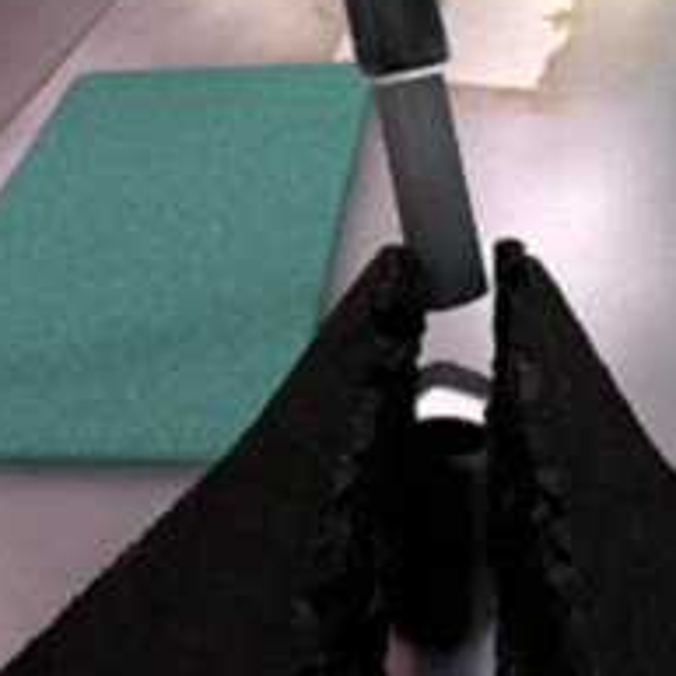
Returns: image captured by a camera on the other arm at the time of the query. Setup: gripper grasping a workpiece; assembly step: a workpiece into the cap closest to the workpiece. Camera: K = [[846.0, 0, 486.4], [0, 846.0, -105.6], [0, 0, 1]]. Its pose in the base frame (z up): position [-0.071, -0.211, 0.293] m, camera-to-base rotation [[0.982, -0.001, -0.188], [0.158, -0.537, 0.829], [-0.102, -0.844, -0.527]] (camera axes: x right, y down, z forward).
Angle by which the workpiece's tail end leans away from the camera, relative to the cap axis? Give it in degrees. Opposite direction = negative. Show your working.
If it were straight, the workpiece would be seen about 75° from end-on
It's seen about 77° from end-on
Its tail end leans 77 - 75 = 2° away from the camera, so its leading end points toward the camera
Answer: 2

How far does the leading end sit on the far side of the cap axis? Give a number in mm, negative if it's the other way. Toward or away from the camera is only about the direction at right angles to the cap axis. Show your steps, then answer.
Leading end at [453, 298], cap at [446, 436]
Gap along the axis ≈ 11.8 mm
Pushed straight in, it lands at [448, 421]
Its miss has a component of 15.2 px away from the camera
Scale that way ≈ 4.26 px/mm
Offset = 15.2 / 4.26 = 3.6 mm
Answer: 3.6

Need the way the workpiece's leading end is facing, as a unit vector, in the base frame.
[0.25, -0.64, -0.73]

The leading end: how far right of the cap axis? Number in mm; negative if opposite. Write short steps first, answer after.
Leading end at [453, 298], cap at [446, 436]
Gap along the axis ≈ 11.8 mm
Pushed straight in, it lands at [448, 421]
Its miss has a component of 1.8 px right
Scale that way ≈ 9.87 px/mm
Offset = 1.8 / 9.87 = 0.2 mm
Answer: 0.2

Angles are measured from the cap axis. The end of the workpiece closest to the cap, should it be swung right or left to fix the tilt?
It should be swung left.

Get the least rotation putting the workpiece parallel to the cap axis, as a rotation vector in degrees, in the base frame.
[-2, 11, -10]
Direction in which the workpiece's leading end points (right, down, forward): [0.22, 0.96, -0.19]
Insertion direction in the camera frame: [-0.03, 0.98, -0.19]
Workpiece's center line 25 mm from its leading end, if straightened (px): [462, 59]
